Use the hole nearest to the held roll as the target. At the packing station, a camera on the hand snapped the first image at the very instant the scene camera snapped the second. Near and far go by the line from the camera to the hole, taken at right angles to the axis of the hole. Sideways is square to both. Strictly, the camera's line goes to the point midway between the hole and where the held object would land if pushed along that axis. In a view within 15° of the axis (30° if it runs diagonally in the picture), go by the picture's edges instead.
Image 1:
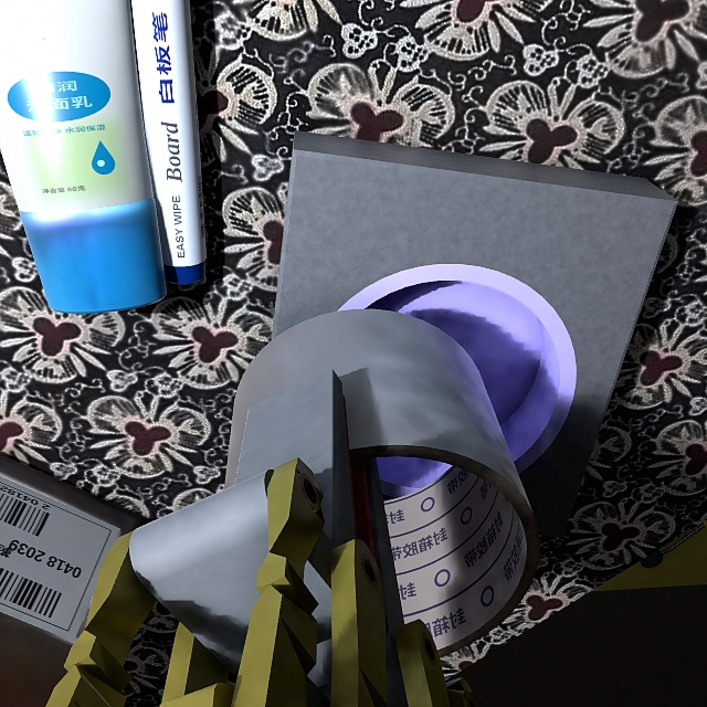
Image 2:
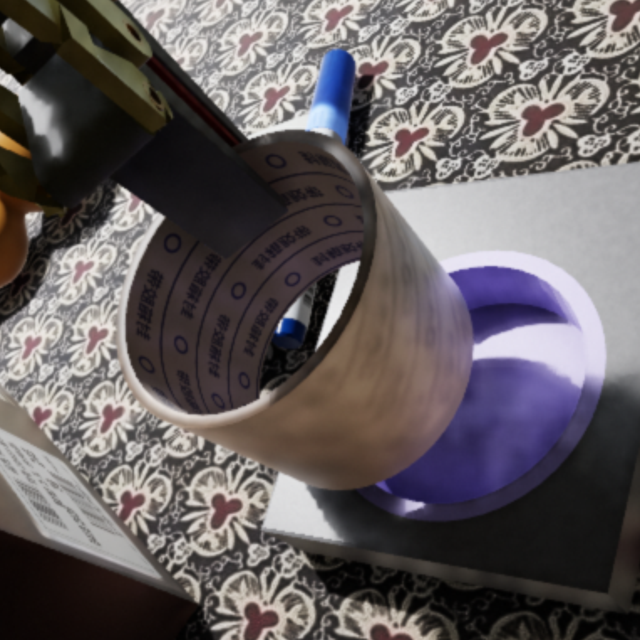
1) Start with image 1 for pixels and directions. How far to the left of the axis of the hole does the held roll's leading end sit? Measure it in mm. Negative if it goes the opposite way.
26.4

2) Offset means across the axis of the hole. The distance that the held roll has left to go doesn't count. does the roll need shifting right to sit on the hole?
yes

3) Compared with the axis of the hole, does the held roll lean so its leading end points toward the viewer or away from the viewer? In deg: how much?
toward, 5°

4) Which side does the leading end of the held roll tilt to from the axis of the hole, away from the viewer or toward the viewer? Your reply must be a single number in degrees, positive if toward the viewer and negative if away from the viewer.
5

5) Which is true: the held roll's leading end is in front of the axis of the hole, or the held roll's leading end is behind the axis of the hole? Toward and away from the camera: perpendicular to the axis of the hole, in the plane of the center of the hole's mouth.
in front

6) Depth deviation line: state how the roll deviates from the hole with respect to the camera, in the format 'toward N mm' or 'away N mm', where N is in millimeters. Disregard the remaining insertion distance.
toward 6.0 mm
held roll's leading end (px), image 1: (361, 418)
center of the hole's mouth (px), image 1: (440, 392)
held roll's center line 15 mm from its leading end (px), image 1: (365, 449)
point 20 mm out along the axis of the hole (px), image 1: (449, 425)
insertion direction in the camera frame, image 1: [-0.05, -0.46, 0.89]
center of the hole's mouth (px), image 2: (453, 381)
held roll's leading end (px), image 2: (354, 367)
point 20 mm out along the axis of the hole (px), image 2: (427, 351)
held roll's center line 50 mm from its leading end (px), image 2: (260, 296)
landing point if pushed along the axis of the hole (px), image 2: (376, 388)
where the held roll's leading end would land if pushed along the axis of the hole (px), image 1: (358, 393)
